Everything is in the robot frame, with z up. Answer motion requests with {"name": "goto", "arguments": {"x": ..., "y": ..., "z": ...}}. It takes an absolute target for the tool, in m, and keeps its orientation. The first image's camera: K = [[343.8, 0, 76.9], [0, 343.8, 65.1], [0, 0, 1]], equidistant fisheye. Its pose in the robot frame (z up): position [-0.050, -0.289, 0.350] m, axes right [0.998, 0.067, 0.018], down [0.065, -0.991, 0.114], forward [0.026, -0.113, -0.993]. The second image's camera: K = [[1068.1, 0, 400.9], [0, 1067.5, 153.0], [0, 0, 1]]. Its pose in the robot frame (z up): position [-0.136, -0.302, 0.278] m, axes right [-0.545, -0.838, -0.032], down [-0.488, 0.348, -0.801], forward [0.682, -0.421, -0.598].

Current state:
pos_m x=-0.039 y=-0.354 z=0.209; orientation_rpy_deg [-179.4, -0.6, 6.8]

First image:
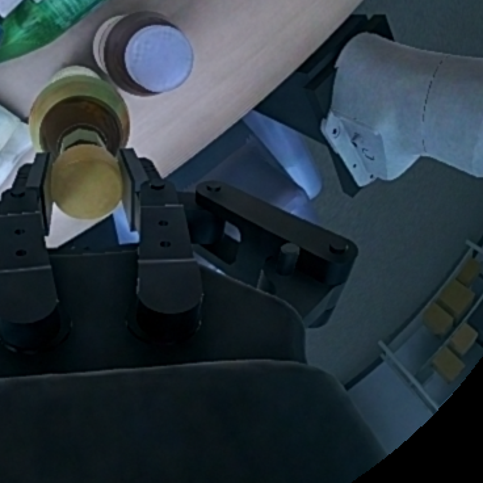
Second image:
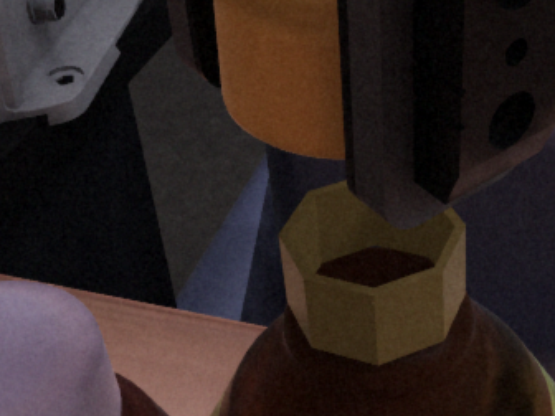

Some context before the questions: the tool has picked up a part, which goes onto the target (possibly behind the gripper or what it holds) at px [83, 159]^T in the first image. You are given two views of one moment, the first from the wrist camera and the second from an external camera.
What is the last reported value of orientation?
[-179.4, -0.6, 6.8]
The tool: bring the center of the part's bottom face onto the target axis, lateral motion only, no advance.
{"name": "goto", "arguments": {"x": -0.039, "y": -0.356, "z": 0.209}}
